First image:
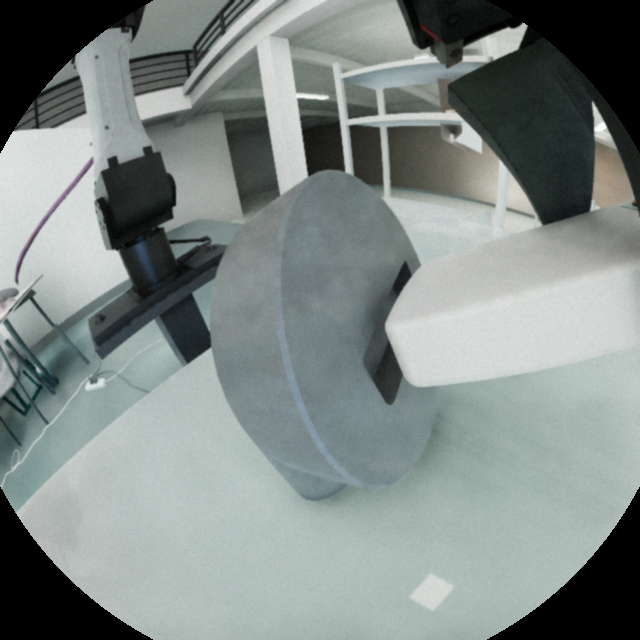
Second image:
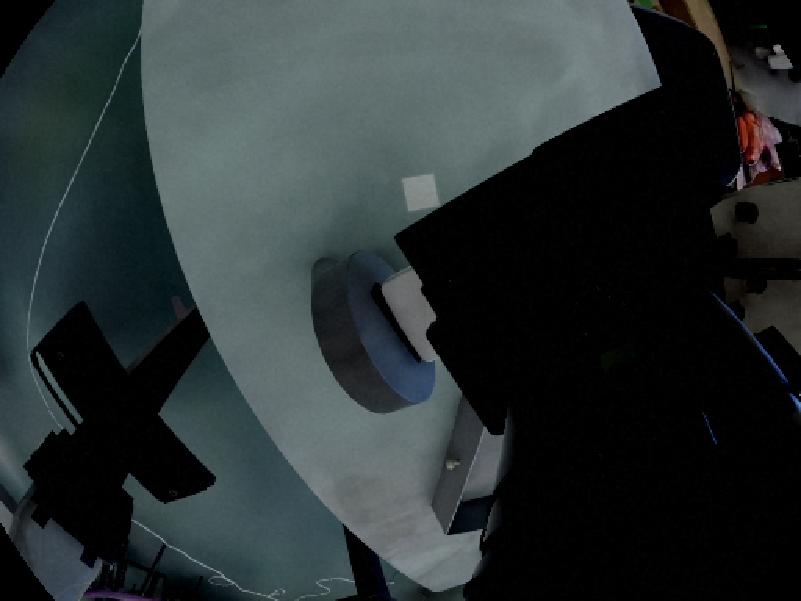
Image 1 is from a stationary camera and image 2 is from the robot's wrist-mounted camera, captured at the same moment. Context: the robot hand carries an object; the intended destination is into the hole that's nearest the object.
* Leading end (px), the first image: (412, 312)
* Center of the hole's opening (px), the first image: (401, 320)
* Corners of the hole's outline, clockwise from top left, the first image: (404, 257), (421, 300), (390, 413), (359, 357)
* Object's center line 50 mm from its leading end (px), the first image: (565, 273)
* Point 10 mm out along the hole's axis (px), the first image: (430, 314)
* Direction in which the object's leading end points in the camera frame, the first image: [-0.75, 0.20, 0.63]
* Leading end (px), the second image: (403, 321)
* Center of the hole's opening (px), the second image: (398, 323)
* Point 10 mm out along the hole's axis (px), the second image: (412, 317)
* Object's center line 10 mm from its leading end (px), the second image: (417, 315)
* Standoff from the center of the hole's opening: 4 mm
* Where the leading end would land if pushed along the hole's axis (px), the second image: (397, 324)
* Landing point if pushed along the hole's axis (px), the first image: (399, 314)
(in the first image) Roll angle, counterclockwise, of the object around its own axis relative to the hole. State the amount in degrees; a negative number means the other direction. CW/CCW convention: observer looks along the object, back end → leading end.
-9
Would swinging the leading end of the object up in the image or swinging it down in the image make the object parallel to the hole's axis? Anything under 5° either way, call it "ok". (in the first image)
ok
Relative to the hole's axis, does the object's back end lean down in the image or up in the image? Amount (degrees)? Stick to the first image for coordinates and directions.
Up, 1°
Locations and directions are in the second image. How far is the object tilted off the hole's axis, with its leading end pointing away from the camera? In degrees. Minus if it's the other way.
+1
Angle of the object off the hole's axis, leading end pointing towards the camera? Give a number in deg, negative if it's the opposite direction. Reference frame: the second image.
-1
